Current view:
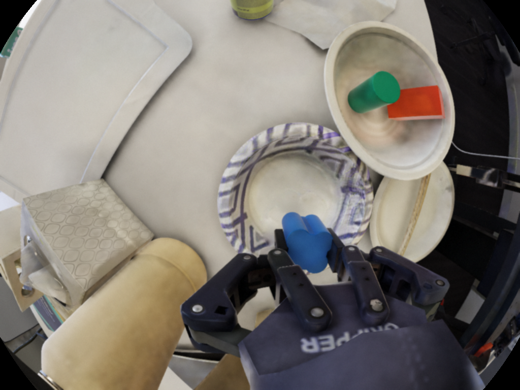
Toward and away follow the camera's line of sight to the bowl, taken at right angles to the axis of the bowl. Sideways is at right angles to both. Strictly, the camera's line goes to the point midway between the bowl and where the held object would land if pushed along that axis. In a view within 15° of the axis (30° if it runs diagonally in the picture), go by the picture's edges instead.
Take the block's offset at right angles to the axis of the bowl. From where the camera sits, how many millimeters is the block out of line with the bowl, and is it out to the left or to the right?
9.4 mm, to the left
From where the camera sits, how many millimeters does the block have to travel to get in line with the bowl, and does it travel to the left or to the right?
9.4 mm, to the right
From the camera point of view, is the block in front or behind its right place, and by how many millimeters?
Behind, 19.0 mm
